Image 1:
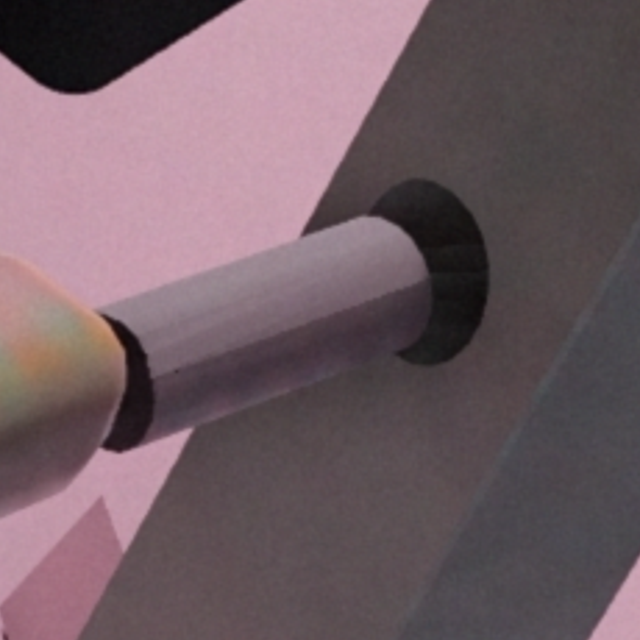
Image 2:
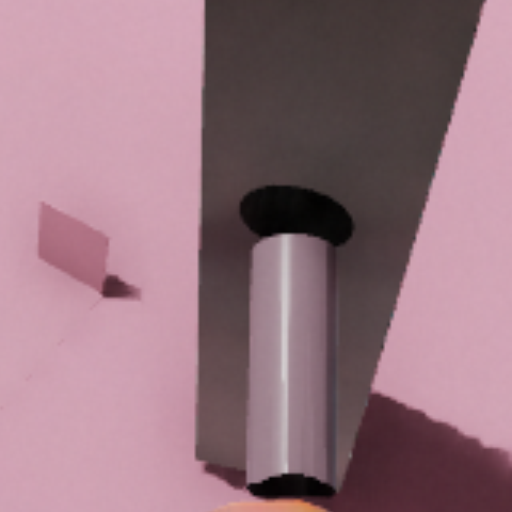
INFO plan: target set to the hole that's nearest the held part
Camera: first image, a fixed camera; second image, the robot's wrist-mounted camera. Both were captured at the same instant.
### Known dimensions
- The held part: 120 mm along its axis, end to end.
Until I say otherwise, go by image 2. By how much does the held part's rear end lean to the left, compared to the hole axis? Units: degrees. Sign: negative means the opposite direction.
-13
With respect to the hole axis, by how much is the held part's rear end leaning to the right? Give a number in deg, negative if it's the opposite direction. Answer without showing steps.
13
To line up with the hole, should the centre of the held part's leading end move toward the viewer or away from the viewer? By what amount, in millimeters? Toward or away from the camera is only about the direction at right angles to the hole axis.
0.2 mm toward
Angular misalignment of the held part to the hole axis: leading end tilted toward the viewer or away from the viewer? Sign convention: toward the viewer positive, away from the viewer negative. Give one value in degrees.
5
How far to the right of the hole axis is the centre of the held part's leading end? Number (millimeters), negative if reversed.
0.6
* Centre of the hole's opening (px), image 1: [421, 272]
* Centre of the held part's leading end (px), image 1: [379, 283]
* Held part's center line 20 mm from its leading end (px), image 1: [176, 366]
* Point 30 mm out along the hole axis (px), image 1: [64, 288]
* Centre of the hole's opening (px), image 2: [296, 219]
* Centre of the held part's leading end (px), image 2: [294, 251]
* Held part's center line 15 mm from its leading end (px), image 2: [298, 384]
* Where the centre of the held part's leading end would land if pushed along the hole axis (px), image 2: [301, 221]
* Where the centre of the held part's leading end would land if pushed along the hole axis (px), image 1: [425, 281]
